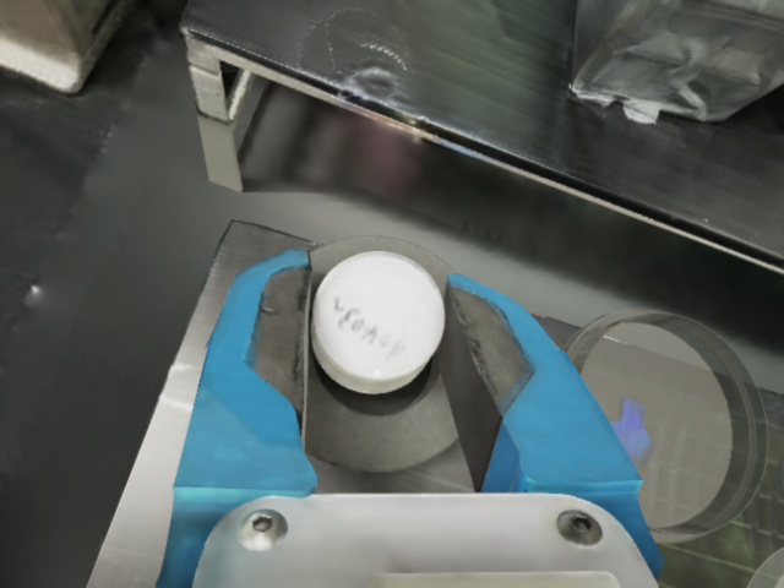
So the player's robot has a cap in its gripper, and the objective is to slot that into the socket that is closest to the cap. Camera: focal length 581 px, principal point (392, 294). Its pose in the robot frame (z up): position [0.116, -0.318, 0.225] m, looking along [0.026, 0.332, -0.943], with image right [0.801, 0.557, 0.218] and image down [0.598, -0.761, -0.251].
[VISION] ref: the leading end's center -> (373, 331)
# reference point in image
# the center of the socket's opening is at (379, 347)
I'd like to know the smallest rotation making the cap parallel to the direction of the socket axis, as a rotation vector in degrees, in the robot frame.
[-3, 6, 0]
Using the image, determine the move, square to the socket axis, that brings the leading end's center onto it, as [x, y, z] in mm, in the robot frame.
[5.2, -0.9, 0.0]
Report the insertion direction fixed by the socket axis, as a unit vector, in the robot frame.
[0.00, 0.00, -1.00]
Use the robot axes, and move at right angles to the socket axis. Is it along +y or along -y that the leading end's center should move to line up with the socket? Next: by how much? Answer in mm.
0.9 mm -y
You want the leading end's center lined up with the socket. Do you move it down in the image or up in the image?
down
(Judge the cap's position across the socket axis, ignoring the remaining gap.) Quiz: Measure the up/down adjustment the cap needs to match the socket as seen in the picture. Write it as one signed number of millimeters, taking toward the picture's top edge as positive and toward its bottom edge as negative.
-3.7 mm
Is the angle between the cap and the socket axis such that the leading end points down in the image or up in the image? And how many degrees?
1 deg down
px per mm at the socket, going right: 2.9
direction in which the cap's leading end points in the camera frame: [-0.10, 0.28, 0.96]
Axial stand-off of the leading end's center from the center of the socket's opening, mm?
Hard to tell when looking along the axis: about 0 to 15 mm. A side view would help.
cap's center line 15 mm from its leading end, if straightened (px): (382, 321)
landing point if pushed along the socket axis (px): (368, 336)
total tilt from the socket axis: 7 deg
